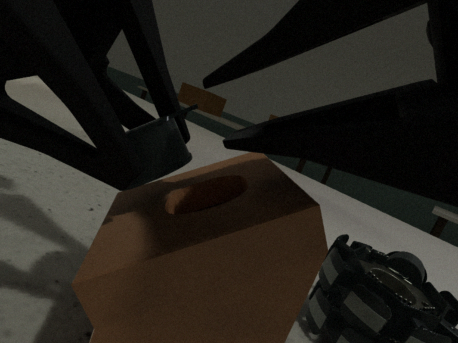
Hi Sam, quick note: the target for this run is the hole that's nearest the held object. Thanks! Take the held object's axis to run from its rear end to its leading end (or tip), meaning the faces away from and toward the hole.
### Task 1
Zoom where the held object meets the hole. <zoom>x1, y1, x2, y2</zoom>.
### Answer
<zoom>60, 30, 320, 290</zoom>
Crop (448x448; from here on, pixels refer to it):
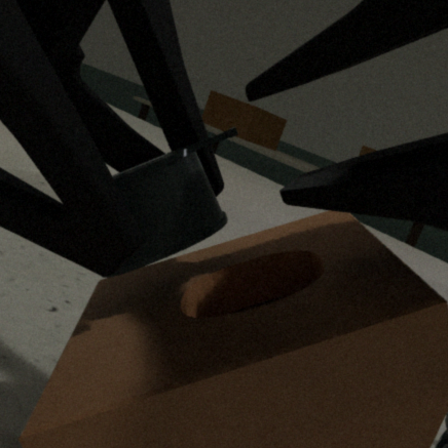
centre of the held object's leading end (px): x=166, y=245
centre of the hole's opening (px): x=252, y=281
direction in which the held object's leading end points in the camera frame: [0.36, 0.89, 0.27]
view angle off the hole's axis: 68°
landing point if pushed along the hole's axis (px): x=179, y=281
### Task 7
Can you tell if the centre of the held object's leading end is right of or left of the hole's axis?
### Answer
left
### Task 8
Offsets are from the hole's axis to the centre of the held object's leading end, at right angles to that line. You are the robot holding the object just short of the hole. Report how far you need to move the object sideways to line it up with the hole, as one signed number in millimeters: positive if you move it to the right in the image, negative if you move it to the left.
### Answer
+16.4 mm
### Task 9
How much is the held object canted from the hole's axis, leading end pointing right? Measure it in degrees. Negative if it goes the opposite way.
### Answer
6
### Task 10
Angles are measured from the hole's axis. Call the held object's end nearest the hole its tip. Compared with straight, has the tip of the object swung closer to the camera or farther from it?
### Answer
closer
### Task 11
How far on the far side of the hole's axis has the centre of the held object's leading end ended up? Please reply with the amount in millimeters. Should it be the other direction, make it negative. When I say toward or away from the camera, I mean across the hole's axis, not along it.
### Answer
16.6
